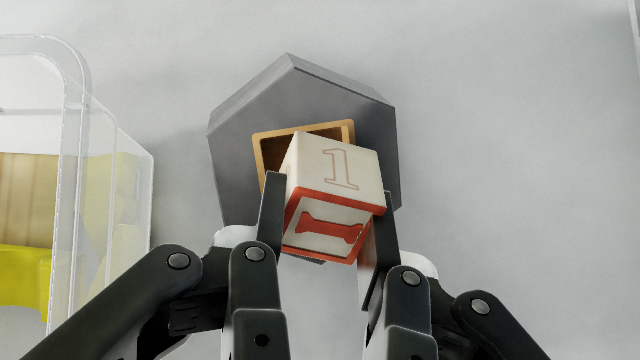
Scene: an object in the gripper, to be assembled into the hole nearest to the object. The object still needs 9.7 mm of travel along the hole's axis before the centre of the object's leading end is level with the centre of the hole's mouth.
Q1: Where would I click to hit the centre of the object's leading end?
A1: [322, 170]
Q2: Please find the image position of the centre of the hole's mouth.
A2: [308, 173]
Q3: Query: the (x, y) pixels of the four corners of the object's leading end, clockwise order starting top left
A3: [294, 128], [377, 150], [347, 207], [270, 190]
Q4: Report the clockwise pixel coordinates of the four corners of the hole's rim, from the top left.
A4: [257, 139], [347, 125], [356, 205], [271, 219]
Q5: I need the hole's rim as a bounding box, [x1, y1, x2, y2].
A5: [257, 125, 356, 219]
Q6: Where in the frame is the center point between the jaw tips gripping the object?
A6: [324, 201]
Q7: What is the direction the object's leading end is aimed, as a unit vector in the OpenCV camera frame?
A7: [-0.03, -0.66, 0.75]
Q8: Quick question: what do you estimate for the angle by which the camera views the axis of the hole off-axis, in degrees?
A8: 21 degrees
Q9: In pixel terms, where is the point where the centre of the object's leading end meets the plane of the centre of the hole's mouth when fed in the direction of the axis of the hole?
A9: [319, 161]
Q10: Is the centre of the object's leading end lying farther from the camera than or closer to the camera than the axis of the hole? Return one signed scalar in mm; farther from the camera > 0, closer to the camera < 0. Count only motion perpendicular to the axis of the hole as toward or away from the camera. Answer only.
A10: -3
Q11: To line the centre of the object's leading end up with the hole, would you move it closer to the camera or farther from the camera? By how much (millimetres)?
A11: Farther, 3 mm
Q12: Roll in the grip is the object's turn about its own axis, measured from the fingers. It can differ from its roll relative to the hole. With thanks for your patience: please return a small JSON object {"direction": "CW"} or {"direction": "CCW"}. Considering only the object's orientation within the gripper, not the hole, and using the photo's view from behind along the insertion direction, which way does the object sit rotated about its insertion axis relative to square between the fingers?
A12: {"direction": "CW"}
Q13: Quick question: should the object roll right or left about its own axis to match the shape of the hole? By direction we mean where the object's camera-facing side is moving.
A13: Left
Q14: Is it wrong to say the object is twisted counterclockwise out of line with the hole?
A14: Yes
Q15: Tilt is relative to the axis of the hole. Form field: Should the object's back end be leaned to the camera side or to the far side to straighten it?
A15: The back end should be leaned 18° to the camera side.
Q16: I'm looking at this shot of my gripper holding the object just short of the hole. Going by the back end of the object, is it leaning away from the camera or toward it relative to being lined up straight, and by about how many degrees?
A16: Away from the camera, 18°
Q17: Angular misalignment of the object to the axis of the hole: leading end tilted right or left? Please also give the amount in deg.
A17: Right, 11 degrees
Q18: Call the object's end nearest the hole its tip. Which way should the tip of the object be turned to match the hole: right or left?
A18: Left
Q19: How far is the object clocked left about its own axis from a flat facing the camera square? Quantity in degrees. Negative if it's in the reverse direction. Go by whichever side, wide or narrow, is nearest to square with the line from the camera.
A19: -22
